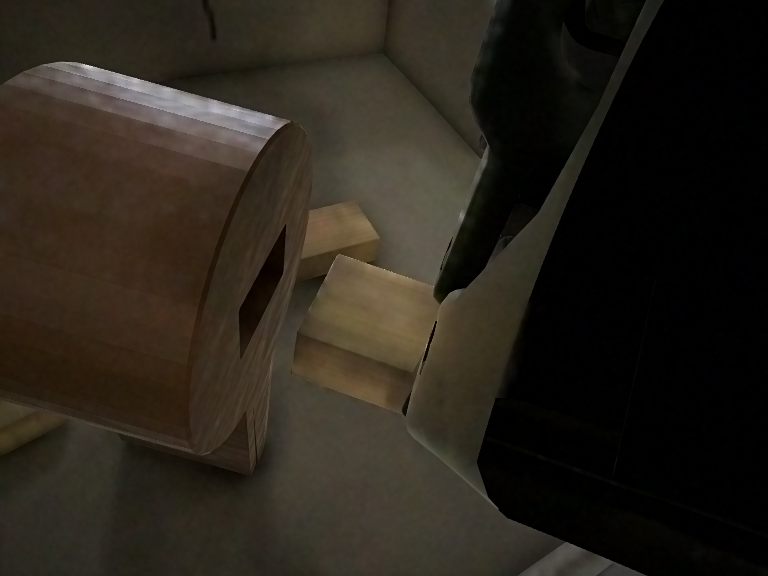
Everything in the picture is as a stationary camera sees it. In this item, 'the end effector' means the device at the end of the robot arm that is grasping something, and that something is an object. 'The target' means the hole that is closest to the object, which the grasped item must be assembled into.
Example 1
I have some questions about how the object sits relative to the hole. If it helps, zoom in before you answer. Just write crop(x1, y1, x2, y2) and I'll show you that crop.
crop(170, 140, 450, 420)
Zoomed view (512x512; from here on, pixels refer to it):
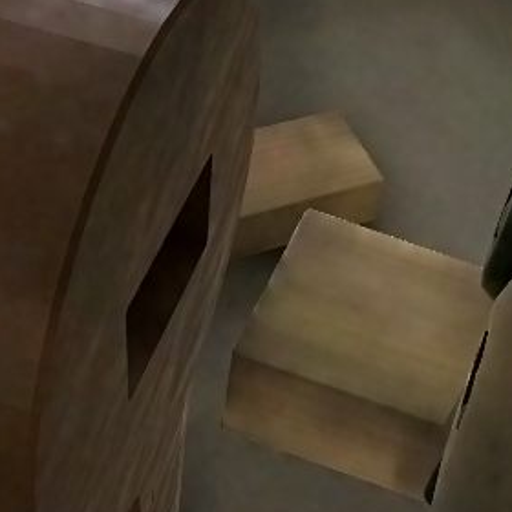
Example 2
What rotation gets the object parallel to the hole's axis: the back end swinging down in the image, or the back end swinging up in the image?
up
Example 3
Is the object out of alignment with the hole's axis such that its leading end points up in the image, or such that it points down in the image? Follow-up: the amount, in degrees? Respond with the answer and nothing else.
4 deg up
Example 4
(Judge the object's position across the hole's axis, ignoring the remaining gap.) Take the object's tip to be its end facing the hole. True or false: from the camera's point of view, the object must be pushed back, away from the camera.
False
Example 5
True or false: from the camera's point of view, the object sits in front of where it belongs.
False
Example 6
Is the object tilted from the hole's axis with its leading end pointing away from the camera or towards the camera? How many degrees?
1 deg away
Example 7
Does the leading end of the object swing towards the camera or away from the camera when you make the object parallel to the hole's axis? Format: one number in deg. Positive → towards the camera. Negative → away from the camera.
+1
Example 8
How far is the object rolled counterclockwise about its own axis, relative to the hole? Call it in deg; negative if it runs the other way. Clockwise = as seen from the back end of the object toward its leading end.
-2
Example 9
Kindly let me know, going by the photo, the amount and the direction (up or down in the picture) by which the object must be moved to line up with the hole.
Up, 1.7 mm
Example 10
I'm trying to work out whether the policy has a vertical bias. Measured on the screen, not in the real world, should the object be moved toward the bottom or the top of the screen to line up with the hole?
Top
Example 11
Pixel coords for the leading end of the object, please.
(264, 313)
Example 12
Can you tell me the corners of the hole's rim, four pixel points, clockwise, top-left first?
(212, 150), (207, 243), (128, 404), (125, 311)
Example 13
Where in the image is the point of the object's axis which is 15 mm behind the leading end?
(383, 355)
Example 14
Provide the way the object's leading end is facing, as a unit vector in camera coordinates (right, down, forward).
[-0.94, -0.33, 0.03]
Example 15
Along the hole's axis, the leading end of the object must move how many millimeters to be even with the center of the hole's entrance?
11.4 mm
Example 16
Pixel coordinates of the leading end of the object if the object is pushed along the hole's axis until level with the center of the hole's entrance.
(173, 288)
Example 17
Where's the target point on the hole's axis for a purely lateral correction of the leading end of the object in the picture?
(266, 299)
